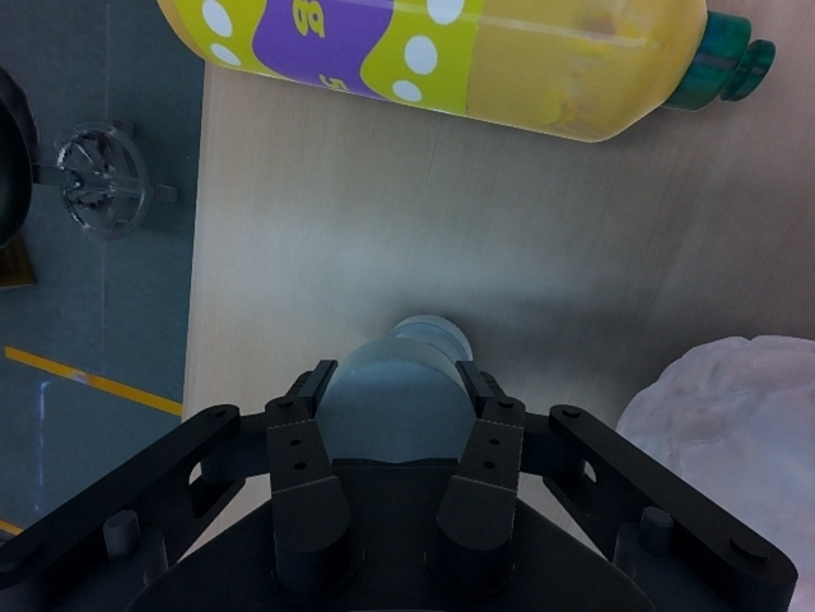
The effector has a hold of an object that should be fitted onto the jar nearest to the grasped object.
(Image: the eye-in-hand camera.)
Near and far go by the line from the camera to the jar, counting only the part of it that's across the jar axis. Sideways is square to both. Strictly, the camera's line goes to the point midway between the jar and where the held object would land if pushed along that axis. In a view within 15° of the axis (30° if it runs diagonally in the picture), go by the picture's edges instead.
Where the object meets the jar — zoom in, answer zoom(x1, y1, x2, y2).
zoom(260, 260, 550, 550)
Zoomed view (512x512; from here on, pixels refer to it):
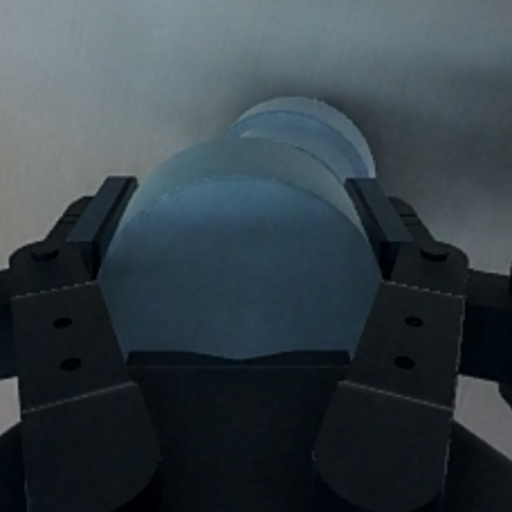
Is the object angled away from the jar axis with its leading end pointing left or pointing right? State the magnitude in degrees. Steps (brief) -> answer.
Leading end at (240,254)
20 mm back along its center line: (240,306)
If it were straight, that would be at (214,302)
The difference has a component of 25.0 px right
At about 5.41 px/mm, that's 25.0 / 5.41 = 4.6 mm
Its rear end leans asin(4.6 / 20) = 13° that way, so its leading end points left
So: 13 degrees left
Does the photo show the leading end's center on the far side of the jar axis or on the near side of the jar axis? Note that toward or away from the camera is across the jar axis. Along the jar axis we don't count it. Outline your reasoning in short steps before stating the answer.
Leading end at (240,254), jar at (271,219)
Gap along the axis ≈ 32.3 mm
Pushed straight on, it lands at (271,199)
Its miss has a component of 17.2 px to the near side
Scale that way ≈ 3.45 px/mm
Offset = 17.2 / 3.45 = 5.0 mm
So: Near side
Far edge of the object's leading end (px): (190,353)
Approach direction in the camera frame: [0.22, -0.18, 0.96]
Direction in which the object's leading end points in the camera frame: [-0.02, -0.21, 0.98]
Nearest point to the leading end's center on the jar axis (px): (241,278)
